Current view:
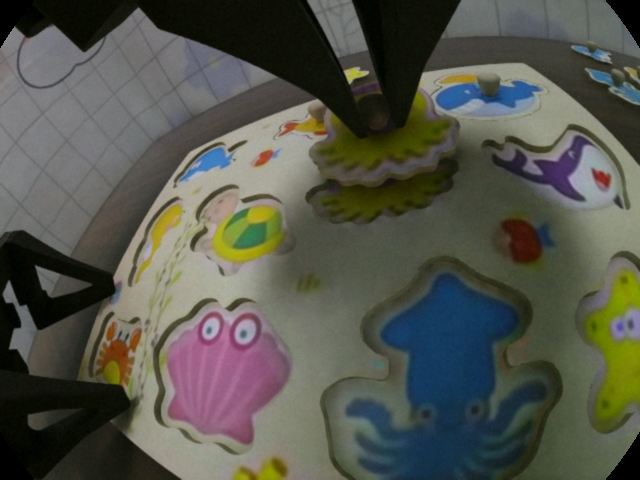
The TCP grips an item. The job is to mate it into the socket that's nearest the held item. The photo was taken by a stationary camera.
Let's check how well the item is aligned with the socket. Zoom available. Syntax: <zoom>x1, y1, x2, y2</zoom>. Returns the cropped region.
<zoom>220, 20, 500, 300</zoom>
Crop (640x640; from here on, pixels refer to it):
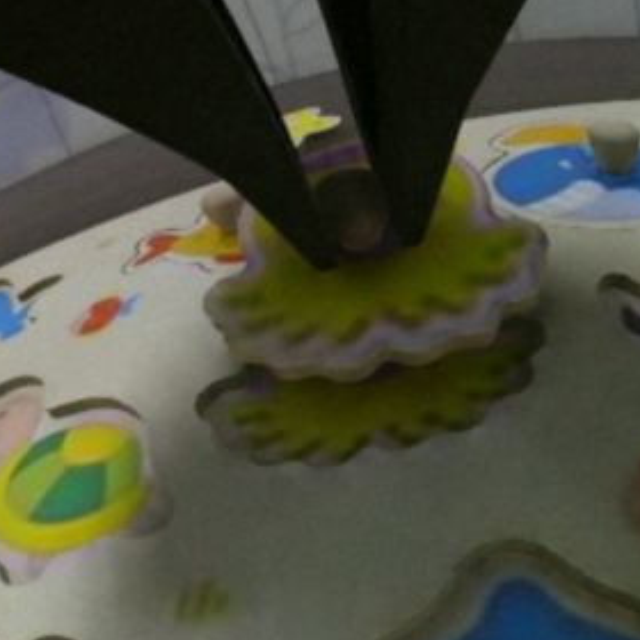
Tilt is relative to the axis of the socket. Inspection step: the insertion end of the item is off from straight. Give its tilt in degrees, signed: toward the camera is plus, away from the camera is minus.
-15°
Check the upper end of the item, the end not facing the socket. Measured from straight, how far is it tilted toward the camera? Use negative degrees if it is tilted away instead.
15°
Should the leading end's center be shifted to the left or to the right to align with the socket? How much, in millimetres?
Left, 5.6 mm
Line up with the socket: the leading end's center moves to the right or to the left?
Left
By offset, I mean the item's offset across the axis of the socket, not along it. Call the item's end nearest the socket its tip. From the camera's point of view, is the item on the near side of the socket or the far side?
The far side.
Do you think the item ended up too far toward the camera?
No
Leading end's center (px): (370, 250)
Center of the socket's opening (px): (363, 343)
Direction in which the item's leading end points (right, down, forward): [0.36, 0.36, 0.86]
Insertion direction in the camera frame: [0.37, 0.58, 0.73]
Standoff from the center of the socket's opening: 11.3 mm
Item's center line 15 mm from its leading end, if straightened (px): (347, 174)
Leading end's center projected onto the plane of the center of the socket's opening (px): (384, 302)
